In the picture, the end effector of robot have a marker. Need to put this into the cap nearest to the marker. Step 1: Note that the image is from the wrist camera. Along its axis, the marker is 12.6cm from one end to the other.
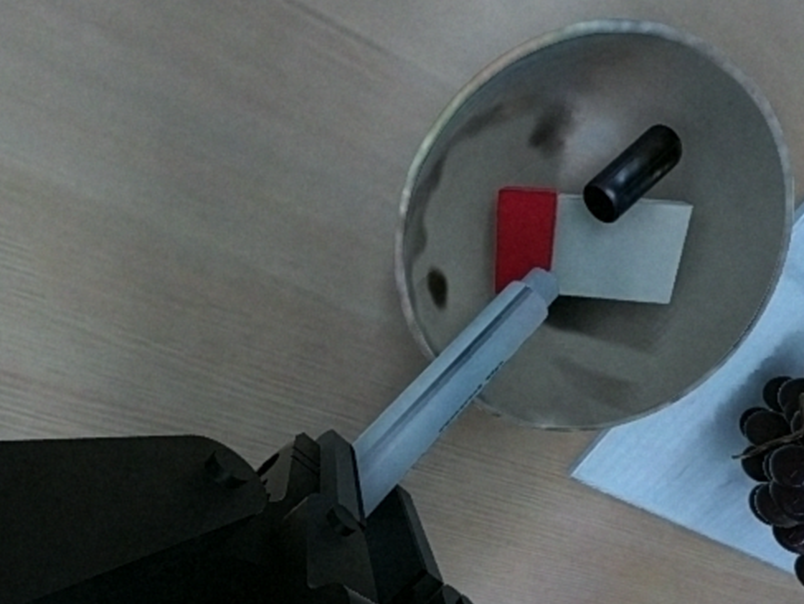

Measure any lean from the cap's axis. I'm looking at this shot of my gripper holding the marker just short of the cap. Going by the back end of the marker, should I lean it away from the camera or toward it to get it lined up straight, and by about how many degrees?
Away from the camera, 12°
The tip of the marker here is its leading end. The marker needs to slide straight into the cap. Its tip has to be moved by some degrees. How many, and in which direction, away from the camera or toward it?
12 degrees, toward the camera.
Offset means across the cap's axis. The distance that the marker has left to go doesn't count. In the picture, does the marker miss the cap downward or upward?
It misses downward in the picture.
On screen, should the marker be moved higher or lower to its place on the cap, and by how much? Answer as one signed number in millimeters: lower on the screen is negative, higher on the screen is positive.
+6.2 mm
